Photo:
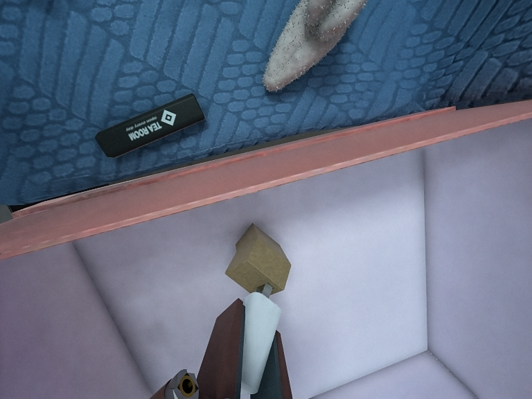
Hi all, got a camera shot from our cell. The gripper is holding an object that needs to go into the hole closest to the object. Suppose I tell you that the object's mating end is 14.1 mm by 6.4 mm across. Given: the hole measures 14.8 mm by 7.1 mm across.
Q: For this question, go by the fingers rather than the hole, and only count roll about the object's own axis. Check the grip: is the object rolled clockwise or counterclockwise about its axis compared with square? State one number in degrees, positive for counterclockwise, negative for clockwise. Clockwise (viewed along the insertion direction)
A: 7
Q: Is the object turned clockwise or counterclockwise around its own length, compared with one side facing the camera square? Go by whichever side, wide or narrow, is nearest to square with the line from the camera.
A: Clockwise
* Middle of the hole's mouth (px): (265, 287)
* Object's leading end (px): (264, 287)
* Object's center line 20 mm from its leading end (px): (254, 312)
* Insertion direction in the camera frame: [0.32, -0.57, 0.75]
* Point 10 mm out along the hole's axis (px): (260, 299)
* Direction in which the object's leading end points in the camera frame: [0.33, -0.53, 0.78]
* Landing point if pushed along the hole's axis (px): (265, 286)
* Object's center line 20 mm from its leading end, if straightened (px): (255, 313)
